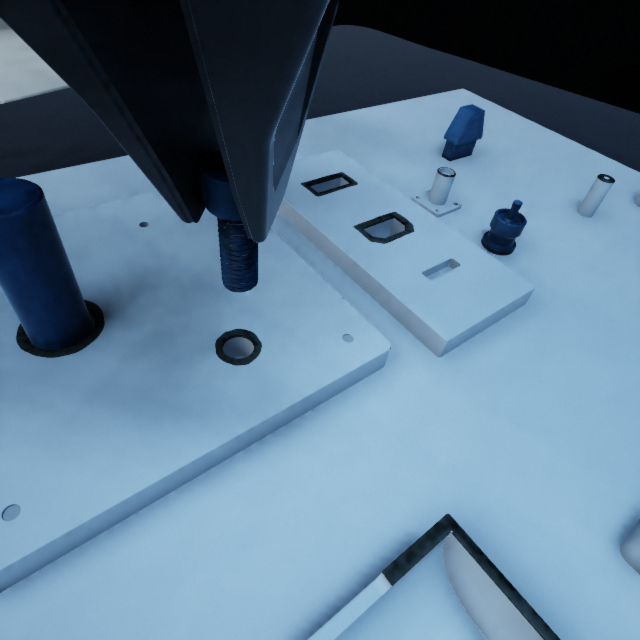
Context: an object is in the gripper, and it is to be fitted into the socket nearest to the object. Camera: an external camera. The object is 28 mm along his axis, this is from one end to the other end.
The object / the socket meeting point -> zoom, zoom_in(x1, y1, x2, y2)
zoom_in(100, 160, 360, 420)
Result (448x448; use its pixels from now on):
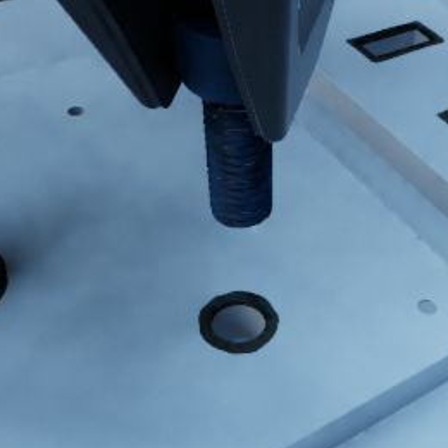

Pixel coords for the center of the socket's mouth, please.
(238, 321)

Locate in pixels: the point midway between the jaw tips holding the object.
(228, 78)

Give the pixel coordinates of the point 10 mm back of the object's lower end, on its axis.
(239, 146)

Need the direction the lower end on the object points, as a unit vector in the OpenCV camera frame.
[-0.10, 0.68, 0.73]

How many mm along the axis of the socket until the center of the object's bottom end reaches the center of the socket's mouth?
30.9 mm

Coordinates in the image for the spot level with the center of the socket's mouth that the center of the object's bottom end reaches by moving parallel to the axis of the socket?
(245, 352)

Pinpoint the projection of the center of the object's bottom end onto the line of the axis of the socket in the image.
(233, 175)

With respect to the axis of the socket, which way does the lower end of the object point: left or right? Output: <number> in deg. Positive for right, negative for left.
0.5

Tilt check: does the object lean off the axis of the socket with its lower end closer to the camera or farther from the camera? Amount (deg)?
0.6 degrees farther

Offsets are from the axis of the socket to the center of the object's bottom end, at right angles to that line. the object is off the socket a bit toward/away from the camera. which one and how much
toward, 6.5 mm

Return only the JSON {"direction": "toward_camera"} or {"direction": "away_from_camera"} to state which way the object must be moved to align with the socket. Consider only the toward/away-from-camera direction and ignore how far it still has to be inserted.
{"direction": "away_from_camera"}
